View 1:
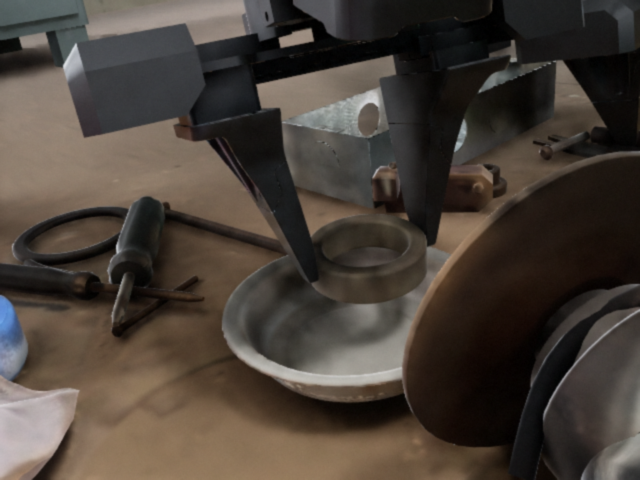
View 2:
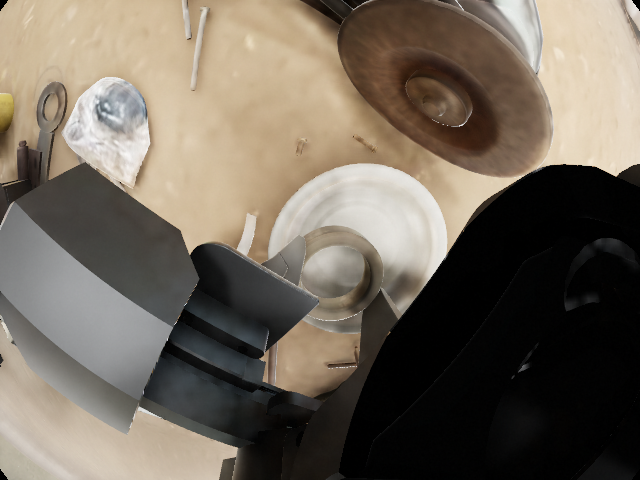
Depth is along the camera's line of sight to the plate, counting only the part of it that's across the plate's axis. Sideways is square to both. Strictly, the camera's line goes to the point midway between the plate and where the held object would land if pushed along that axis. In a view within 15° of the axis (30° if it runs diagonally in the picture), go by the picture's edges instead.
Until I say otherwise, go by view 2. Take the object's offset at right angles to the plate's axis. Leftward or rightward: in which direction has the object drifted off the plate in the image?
Leftward
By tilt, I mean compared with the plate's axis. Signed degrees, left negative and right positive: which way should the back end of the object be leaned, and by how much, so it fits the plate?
-3.9°
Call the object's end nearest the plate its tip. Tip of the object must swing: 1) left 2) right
2
